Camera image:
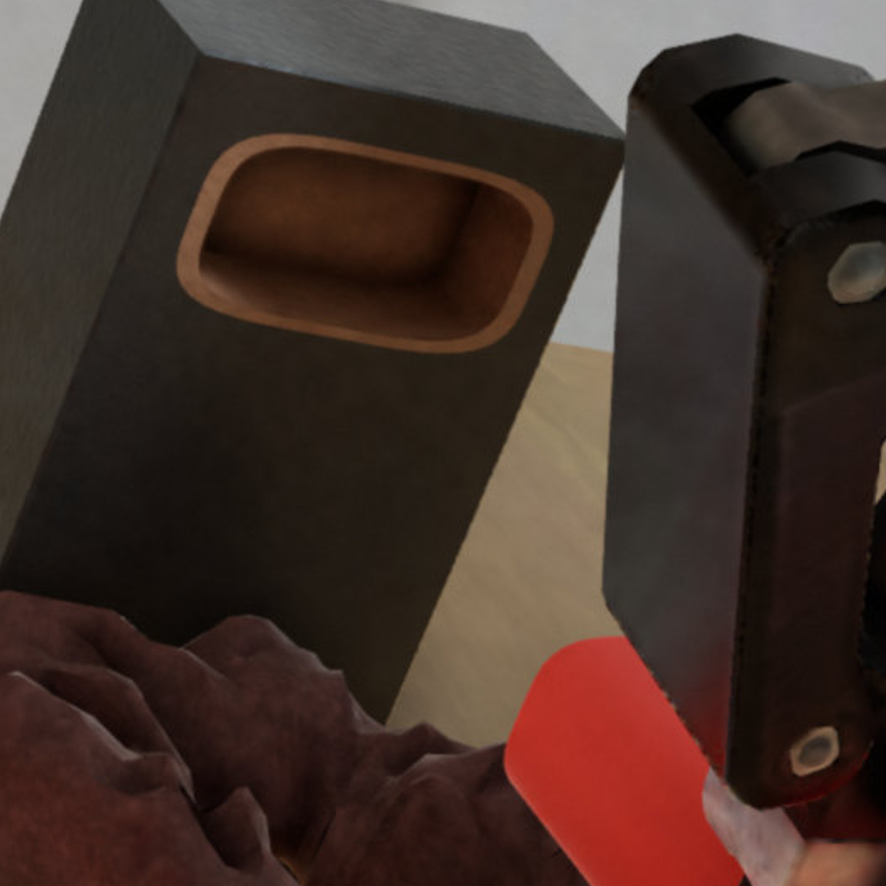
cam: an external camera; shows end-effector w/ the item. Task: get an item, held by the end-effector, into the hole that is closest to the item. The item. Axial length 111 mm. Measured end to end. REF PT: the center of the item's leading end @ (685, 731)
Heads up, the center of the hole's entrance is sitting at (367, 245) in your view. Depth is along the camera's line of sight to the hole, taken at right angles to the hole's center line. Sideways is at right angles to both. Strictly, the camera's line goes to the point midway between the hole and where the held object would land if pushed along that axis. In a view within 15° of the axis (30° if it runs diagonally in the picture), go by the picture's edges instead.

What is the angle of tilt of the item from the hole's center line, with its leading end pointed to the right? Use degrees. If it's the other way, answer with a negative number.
-0.7
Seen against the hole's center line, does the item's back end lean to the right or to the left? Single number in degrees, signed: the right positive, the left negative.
+0.7
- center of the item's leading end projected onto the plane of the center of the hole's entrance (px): (298, 255)
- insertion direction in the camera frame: [-0.37, -0.45, 0.81]
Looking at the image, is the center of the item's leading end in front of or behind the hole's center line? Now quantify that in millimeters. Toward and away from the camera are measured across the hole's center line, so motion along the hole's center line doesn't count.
5.5 mm in front
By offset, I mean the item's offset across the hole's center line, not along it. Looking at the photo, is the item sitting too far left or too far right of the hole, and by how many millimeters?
Too far left, 7.2 mm
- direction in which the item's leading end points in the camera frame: [-0.38, -0.45, 0.80]
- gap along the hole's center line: 108.0 mm
